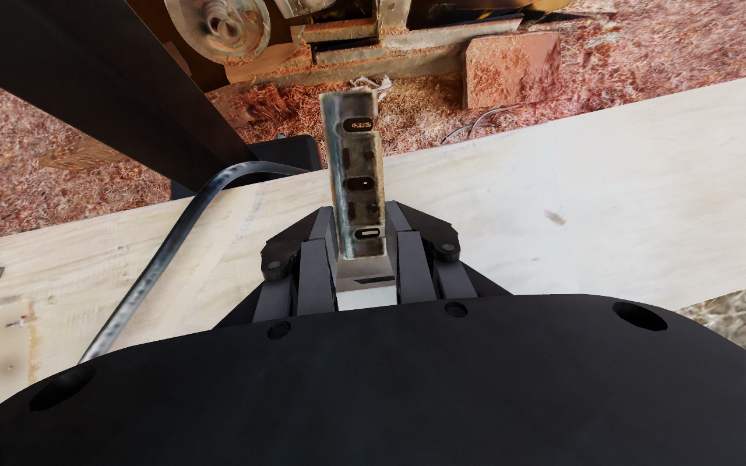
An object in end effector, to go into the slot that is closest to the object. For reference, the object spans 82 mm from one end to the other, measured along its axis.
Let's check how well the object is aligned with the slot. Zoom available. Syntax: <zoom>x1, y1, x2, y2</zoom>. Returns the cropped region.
<zoom>210, 40, 520, 350</zoom>
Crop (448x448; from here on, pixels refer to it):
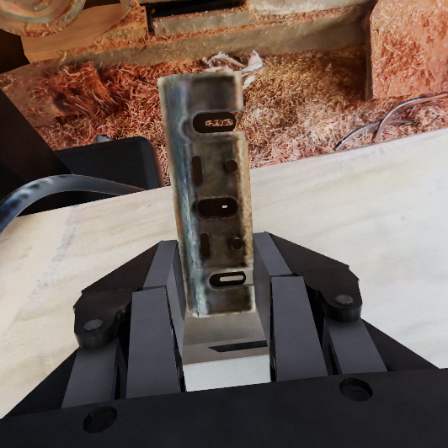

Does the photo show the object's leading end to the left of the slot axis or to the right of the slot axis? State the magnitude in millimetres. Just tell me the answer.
Left, 7.0 mm

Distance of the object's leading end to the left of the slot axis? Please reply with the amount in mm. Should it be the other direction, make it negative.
7.0

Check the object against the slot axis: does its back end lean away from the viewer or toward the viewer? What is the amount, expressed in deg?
Away, 1°
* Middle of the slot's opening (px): [242, 346]
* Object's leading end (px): [221, 314]
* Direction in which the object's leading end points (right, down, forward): [0.07, 0.95, 0.31]
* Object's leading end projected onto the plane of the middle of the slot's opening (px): [225, 350]
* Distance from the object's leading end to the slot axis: 7.4 mm
